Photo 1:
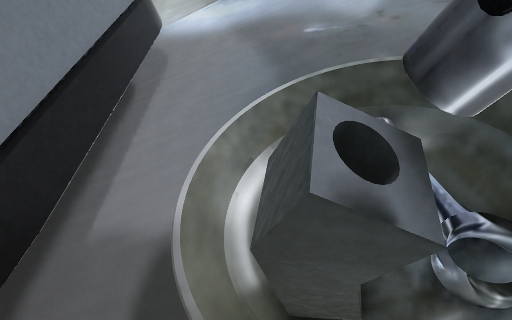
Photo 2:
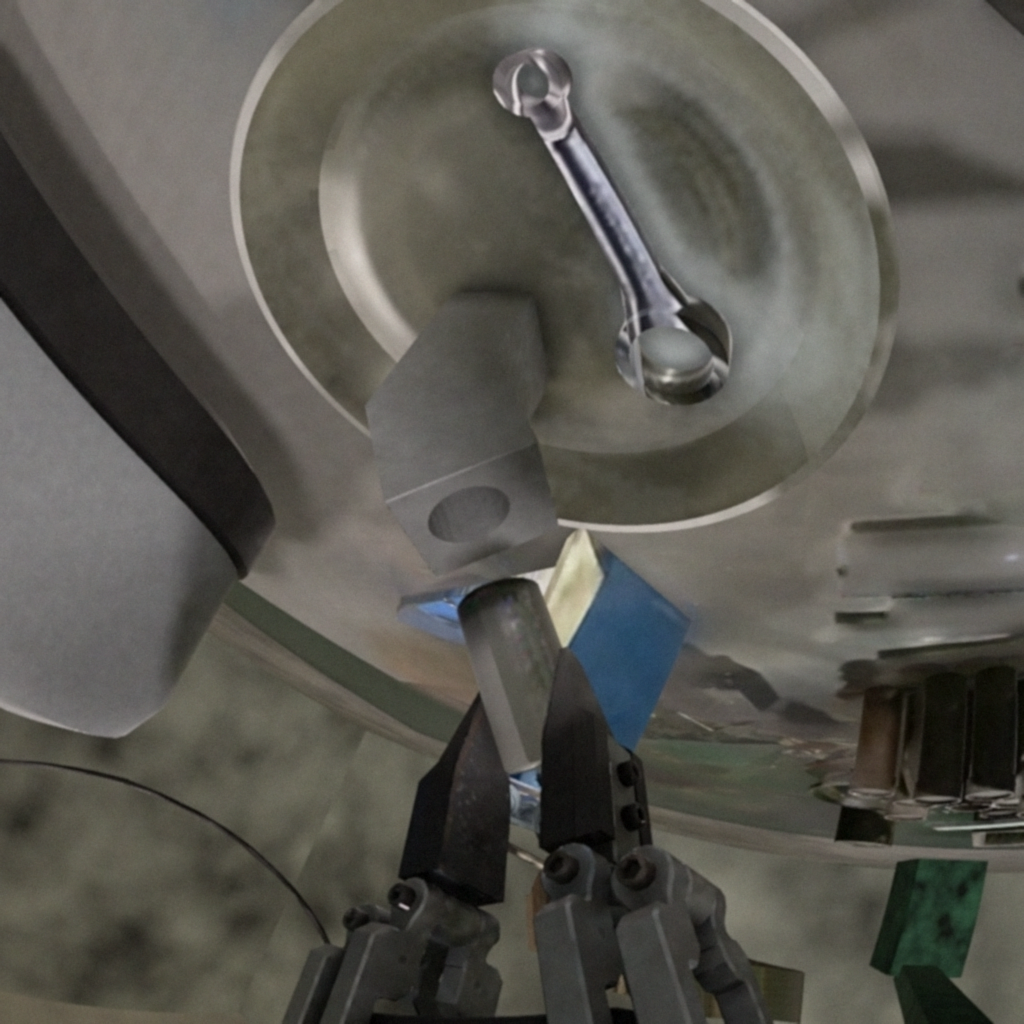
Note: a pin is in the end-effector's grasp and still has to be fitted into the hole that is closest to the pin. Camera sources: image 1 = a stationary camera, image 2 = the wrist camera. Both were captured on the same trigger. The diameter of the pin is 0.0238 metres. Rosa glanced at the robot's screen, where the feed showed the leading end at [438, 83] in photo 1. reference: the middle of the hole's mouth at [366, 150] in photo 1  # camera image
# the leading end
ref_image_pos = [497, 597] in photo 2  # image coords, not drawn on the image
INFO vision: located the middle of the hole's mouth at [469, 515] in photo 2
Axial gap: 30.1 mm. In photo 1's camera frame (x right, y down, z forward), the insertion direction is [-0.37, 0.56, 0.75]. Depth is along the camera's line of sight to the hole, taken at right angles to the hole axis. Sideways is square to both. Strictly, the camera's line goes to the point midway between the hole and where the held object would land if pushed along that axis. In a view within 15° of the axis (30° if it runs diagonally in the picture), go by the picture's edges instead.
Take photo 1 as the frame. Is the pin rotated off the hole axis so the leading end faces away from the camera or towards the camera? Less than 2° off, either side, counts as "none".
Away
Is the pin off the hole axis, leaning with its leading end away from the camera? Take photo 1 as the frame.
Yes
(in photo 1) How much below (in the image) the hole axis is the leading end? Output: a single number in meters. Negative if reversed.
-0.0004
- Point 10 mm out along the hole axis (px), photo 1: [387, 132]
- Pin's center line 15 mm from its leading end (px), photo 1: [492, 35]
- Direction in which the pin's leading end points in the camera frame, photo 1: [-0.33, 0.52, 0.79]
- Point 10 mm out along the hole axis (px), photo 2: [478, 541]
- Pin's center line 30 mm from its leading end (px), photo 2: [531, 698]
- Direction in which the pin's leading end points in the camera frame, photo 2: [-0.30, -0.79, 0.54]
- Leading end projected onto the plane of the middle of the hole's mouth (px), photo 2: [468, 515]
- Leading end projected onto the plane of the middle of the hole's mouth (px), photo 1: [366, 149]
